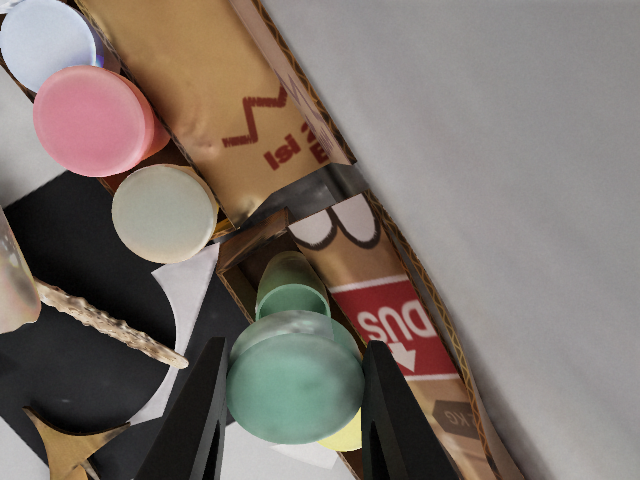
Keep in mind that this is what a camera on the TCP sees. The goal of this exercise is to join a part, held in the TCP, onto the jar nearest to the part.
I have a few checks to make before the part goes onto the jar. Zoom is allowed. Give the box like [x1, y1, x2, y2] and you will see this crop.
[110, 120, 440, 450]
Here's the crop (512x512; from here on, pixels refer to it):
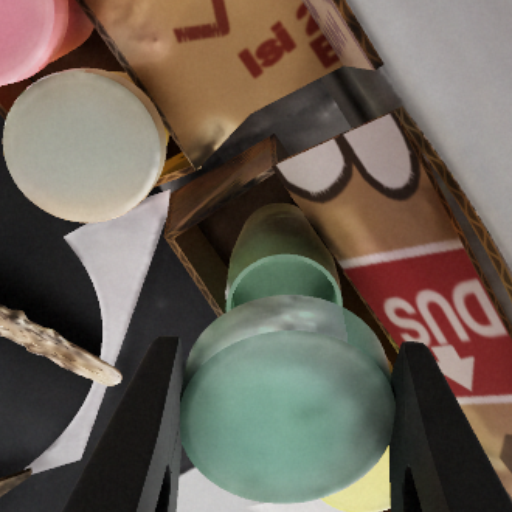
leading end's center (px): (287, 381)
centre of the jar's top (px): (284, 309)
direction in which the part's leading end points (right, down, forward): [-0.07, -0.37, 0.93]
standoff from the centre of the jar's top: 44 mm
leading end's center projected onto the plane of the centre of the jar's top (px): (280, 274)
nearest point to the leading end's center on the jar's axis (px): (293, 428)
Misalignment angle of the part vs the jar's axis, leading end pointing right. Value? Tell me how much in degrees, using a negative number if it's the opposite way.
+2
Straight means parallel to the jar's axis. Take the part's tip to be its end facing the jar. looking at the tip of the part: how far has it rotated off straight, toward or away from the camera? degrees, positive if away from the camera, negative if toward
-8°
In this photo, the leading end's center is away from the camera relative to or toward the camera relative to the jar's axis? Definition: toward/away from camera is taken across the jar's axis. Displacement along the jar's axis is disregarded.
toward
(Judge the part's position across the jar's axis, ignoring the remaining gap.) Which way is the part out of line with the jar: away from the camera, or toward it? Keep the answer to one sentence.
It is out of line toward the camera.
